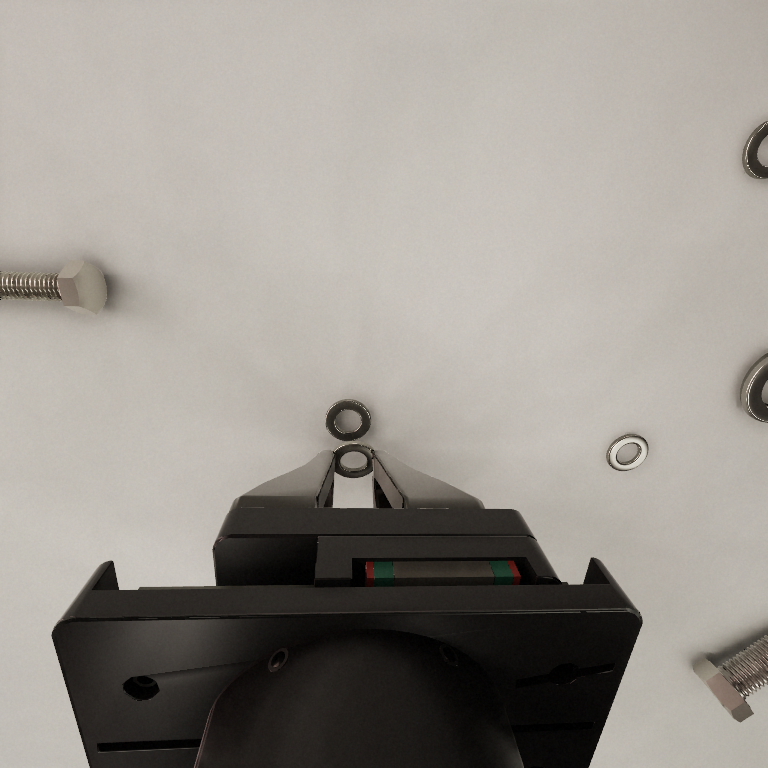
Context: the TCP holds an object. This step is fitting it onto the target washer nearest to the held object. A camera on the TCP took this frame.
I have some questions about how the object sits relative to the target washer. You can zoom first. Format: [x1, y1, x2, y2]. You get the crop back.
[290, 390, 420, 520]
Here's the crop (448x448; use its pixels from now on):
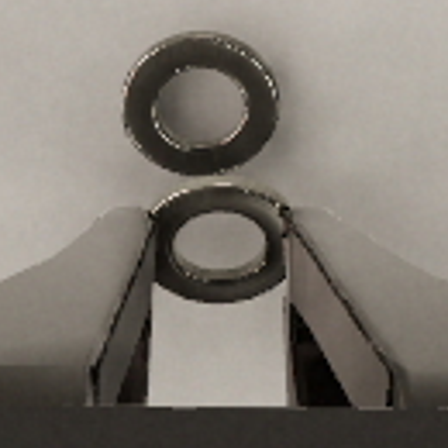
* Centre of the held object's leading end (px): (220, 236)
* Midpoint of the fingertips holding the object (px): (219, 251)
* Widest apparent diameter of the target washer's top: 160 px
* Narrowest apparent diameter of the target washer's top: 141 px
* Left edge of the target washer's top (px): (119, 111)
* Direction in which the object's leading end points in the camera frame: [-0.06, -0.56, 0.82]
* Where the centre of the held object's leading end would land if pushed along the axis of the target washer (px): (218, 186)

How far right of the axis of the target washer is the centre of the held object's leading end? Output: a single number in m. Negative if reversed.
0.002

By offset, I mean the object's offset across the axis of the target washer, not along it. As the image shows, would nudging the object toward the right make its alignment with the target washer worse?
Yes

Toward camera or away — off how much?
11 mm away from the camera.

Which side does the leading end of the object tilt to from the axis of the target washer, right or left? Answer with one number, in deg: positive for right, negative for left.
1

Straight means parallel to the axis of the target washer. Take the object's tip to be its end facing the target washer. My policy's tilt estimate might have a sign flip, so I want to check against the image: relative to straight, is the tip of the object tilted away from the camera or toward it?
The tip is tilted toward the camera.

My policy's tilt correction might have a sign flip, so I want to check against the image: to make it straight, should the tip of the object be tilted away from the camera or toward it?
The tip should be tilted away from the camera.
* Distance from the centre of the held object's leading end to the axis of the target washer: 0.011 m
